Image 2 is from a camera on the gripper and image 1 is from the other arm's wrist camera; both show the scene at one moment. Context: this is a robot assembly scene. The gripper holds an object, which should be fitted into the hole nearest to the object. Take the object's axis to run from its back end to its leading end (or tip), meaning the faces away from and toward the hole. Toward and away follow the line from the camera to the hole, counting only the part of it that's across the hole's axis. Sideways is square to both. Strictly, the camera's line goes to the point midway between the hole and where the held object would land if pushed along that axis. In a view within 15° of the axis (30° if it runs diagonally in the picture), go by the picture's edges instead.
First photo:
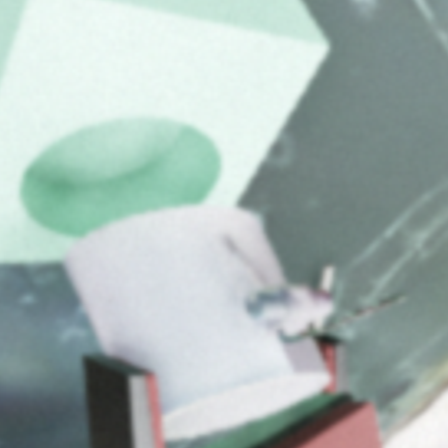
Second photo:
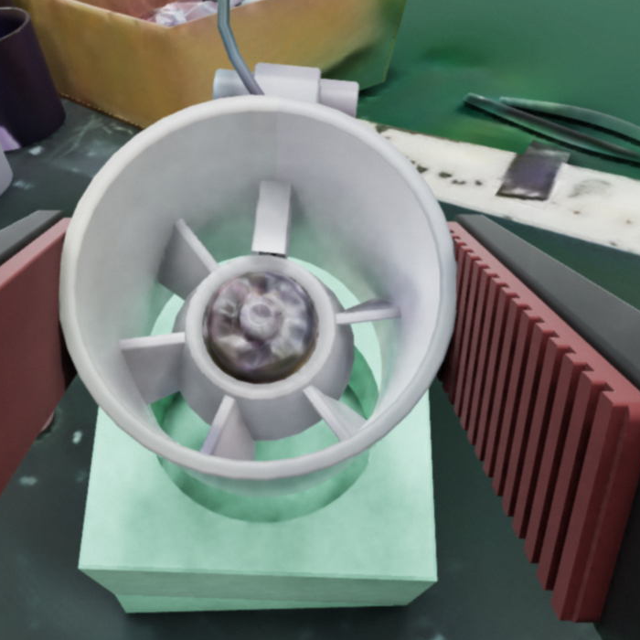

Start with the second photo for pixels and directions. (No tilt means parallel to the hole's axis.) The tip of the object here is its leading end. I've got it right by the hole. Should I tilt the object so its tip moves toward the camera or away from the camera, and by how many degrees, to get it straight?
Tip toward the camera, 13°
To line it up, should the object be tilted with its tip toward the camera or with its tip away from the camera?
Tilt it 13° with its tip toward the camera.
